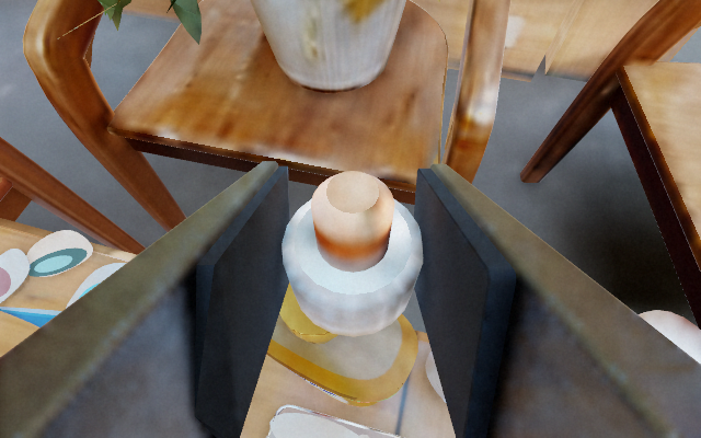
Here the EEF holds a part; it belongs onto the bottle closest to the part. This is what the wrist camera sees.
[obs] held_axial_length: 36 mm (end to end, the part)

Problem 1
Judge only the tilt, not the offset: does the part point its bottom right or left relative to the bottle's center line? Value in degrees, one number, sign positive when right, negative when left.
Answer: -2
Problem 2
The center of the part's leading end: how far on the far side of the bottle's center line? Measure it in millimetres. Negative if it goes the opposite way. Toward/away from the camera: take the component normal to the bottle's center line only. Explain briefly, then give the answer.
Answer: Bottom at (352, 275), bottle at (314, 296)
Gap along the axis ≈ 31.7 mm
Pushed straight on, it lands at (353, 306)
Its miss has a component of 18.1 px to the near side
Scale that way ≈ 2.95 px/mm
Offset = 18.1 / 2.95 = 6.1 mm
Answer: -6.1
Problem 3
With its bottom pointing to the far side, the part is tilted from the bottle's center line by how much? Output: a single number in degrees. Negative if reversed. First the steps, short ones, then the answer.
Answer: If it were straight, the part would be seen about 19° from end-on
It's seen about 24° from end-on
Its rear end leans 24 - 19 = 5° to the far side, so its bottom points to the near side
Answer: -5
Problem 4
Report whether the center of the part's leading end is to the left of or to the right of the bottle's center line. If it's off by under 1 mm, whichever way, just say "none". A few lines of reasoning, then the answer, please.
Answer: Bottom at (352, 275), bottle at (314, 296)
Gap along the axis ≈ 31.7 mm
Pushed straight on, it lands at (353, 306)
Its miss has a component of 36.8 px right
Scale that way ≈ 3.01 px/mm
Offset = 36.8 / 3.01 = 12.2 mm
Answer: right
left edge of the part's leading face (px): (292, 288)
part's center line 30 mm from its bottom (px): (352, 210)
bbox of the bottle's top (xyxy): [277, 261, 351, 334]
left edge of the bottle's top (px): (277, 304)
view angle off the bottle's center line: 17°
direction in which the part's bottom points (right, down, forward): [0.01, 0.54, 0.84]
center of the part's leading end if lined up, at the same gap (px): (302, 263)
